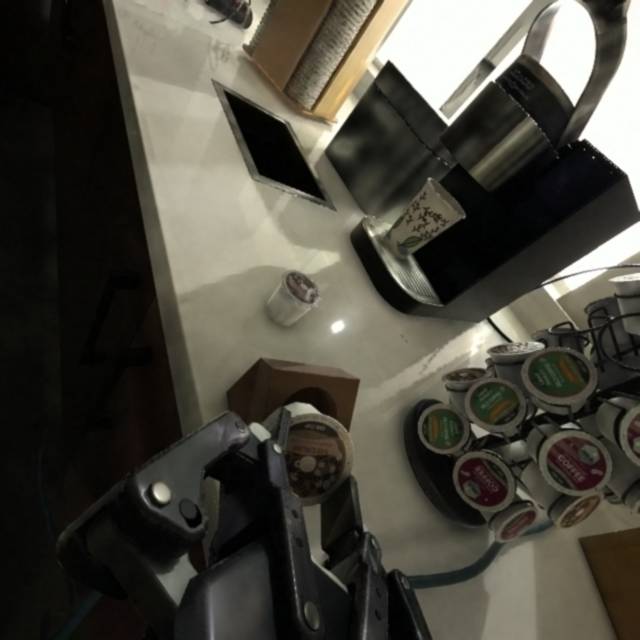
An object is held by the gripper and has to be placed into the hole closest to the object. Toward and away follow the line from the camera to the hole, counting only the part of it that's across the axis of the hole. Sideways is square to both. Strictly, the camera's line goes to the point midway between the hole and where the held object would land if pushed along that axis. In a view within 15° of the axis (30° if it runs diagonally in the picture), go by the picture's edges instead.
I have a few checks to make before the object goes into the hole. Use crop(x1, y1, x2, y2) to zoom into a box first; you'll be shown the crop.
crop(180, 340, 340, 500)
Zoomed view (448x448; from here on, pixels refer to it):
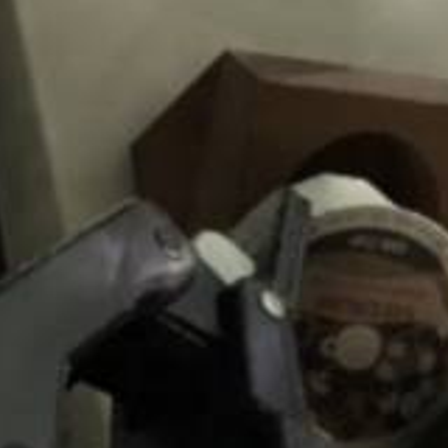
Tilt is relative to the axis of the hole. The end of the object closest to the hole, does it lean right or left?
It leans right.
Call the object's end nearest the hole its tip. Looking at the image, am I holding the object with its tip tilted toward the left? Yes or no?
No
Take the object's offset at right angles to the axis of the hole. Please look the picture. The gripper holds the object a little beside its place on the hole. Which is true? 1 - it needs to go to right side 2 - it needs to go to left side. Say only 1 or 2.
1
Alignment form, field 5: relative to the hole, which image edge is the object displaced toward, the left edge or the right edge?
Left edge
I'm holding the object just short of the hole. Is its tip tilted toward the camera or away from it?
Away from the camera.
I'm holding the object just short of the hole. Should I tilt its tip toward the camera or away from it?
Toward the camera.
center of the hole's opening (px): [360, 218]
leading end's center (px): [328, 250]
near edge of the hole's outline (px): [306, 158]
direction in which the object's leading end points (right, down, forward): [-0.20, -0.05, 0.98]
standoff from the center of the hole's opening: 5 mm
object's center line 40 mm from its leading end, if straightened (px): [396, 332]
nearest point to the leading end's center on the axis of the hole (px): [367, 225]
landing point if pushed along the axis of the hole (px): [321, 242]
